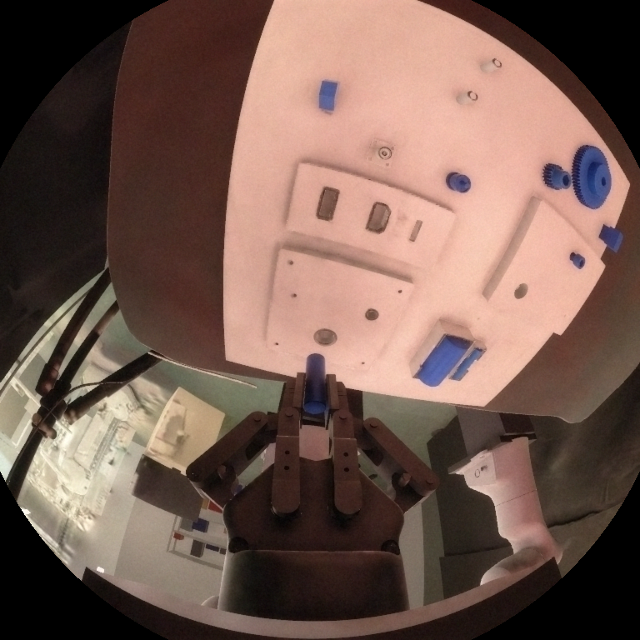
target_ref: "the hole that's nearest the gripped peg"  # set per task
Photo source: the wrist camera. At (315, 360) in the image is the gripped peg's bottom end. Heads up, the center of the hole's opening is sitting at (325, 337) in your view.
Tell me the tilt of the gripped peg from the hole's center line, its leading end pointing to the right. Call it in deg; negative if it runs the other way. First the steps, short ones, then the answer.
Leading end at (315, 360)
30 mm back along its center line: (315, 387)
If it were straight, that would be at (312, 389)
The difference has a component of 2.8 px to the right
At about 1.33 px/mm, that's 2.8 / 1.33 = 2.1 mm
Its back end leans asin(2.1 / 30) = 4° that way, so its leading end points to the left
So: -4
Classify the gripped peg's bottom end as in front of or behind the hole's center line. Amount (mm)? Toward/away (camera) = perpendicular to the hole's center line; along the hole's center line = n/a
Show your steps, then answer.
Leading end at (315, 360), hole at (325, 337)
Gap along the axis ≈ 31.1 mm
Pushed straight in, it lands at (318, 335)
Its miss has a component of 1.5 px toward the viewer
Scale that way ≈ 0.79 px/mm
Offset = 1.5 / 0.79 = 1.9 mm
So: 1.9 mm in front
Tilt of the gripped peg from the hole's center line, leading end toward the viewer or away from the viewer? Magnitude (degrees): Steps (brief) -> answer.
Leading end at (315, 360)
30 mm back along its center line: (315, 387)
If it were straight, that would be at (312, 389)
The difference has a component of 2.0 px toward the viewer
At about 0.76 px/mm, that's 2.0 / 0.76 = 2.6 mm
Its back end leans asin(2.6 / 30) = 5° that way, so its leading end points away from the viewer
So: 5 degrees away
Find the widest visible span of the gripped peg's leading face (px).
19
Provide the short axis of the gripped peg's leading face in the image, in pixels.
14
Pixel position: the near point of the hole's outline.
(326, 330)
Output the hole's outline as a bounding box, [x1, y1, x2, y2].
[316, 330, 334, 344]
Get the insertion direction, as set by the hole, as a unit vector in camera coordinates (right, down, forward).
[0.08, -0.62, 0.78]
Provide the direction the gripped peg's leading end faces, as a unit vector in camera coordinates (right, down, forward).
[0.00, -0.55, 0.83]
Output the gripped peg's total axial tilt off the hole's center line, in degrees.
6
